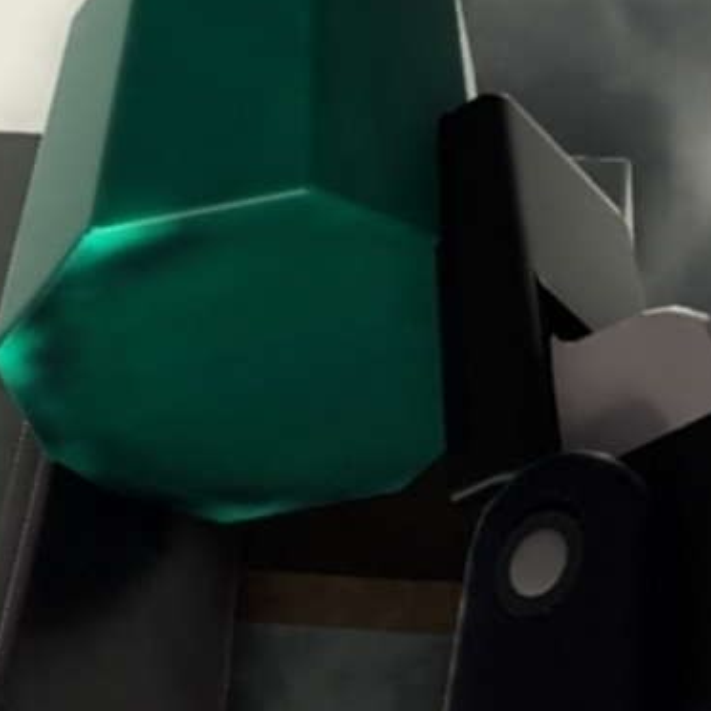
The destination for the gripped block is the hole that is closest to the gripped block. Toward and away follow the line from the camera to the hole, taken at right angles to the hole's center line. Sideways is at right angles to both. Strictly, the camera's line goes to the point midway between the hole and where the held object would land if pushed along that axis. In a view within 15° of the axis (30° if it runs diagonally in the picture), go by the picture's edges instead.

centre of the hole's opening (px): (344, 372)
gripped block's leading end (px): (315, 322)
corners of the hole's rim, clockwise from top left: (219, 197), (552, 214), (506, 593), (104, 557)
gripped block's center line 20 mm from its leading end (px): (265, 182)

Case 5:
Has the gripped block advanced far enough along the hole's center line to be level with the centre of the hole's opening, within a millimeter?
no
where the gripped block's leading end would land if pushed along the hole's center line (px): (340, 389)
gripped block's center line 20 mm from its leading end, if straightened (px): (272, 203)

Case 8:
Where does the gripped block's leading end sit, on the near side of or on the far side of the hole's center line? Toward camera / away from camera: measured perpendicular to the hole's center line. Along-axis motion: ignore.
near side

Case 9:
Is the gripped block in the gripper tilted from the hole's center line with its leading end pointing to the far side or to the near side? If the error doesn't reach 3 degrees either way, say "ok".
near side

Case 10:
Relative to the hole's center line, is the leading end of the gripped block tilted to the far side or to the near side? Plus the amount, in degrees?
near side, 7 degrees

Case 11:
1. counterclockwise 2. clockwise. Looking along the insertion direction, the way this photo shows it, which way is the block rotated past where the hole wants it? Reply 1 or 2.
1

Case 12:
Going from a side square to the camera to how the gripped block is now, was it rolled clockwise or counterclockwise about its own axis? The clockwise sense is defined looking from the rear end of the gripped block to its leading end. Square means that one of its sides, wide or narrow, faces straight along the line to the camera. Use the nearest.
clockwise

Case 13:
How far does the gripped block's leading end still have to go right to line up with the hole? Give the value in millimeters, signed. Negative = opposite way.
1.0

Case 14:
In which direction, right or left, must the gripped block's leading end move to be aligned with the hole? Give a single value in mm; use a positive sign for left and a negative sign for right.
-1.0
